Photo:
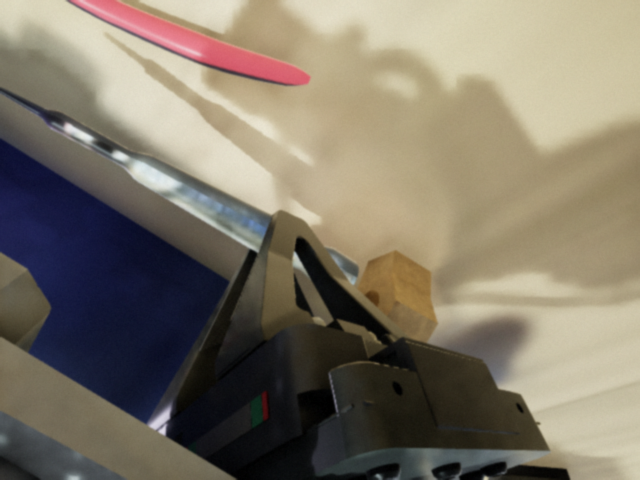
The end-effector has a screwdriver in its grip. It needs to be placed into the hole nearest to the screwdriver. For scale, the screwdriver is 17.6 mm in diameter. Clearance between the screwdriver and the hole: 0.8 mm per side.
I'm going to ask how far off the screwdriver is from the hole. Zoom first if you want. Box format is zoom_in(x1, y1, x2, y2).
zoom_in(170, 150, 460, 440)
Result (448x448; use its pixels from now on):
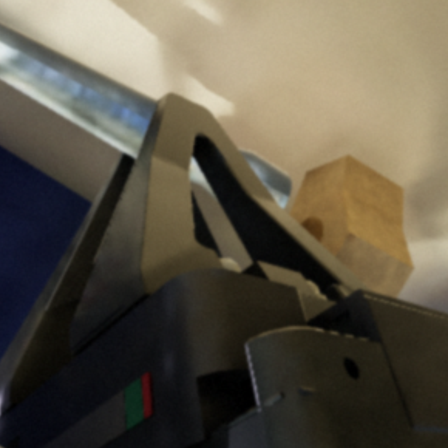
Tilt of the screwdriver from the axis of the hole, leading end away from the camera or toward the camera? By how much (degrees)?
6° away
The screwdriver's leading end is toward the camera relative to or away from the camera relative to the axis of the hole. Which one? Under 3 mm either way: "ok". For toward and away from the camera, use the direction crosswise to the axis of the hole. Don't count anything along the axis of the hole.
Toward
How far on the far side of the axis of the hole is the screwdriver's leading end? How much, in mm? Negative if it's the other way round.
-9.7
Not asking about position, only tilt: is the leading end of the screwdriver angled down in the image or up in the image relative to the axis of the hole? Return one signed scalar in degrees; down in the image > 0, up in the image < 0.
-1
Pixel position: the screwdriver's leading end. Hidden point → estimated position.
(272, 197)
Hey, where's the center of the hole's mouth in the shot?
(303, 243)
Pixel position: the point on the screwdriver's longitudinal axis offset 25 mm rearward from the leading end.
(204, 160)
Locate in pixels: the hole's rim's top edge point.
(317, 216)
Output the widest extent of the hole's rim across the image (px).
60
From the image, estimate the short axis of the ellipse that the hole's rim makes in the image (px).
30
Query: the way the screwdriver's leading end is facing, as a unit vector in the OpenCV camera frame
[0.79, 0.46, 0.41]
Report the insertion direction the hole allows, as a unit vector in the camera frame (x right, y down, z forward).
[0.82, 0.48, 0.31]
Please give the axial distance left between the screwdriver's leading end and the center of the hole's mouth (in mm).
21.7
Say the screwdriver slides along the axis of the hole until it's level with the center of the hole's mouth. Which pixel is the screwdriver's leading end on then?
(328, 229)
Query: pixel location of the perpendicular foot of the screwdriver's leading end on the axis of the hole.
(249, 214)
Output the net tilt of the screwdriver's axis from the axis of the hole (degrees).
6
